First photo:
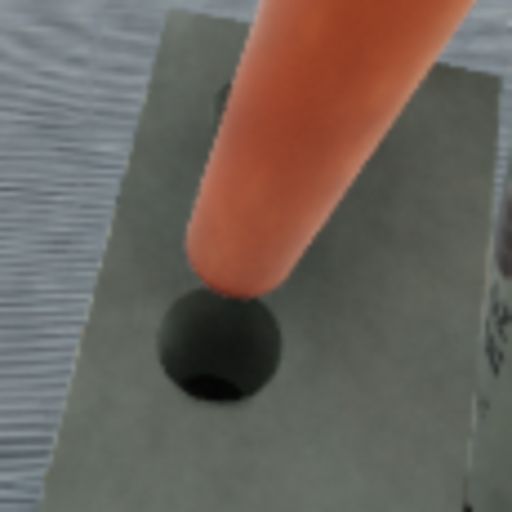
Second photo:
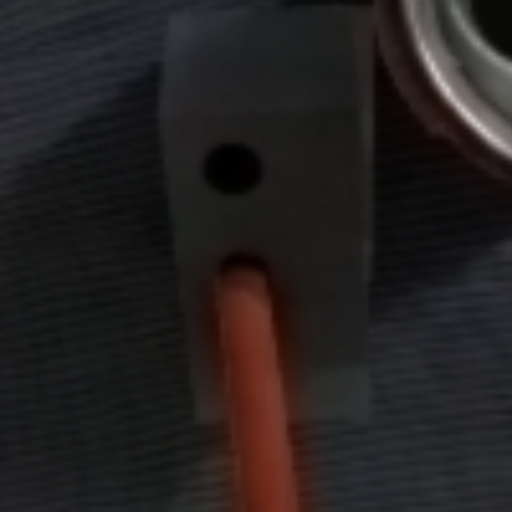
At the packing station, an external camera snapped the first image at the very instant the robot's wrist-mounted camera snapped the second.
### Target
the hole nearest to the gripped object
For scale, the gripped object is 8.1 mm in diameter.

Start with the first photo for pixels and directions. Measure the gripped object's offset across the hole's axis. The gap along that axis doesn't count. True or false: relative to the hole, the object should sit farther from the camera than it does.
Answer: False
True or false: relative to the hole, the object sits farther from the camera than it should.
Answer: True
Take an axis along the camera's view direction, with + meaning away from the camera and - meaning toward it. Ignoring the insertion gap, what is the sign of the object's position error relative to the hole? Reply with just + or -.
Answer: +
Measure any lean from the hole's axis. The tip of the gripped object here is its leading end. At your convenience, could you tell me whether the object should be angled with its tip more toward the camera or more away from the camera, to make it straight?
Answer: Toward
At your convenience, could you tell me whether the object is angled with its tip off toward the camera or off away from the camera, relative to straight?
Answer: Away
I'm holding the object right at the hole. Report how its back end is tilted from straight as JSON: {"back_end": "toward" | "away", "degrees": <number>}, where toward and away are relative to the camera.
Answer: {"back_end": "toward", "degrees": 10}
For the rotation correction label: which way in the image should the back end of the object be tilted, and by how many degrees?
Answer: Left, 5°
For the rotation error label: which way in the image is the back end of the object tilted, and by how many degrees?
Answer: Right, 5°
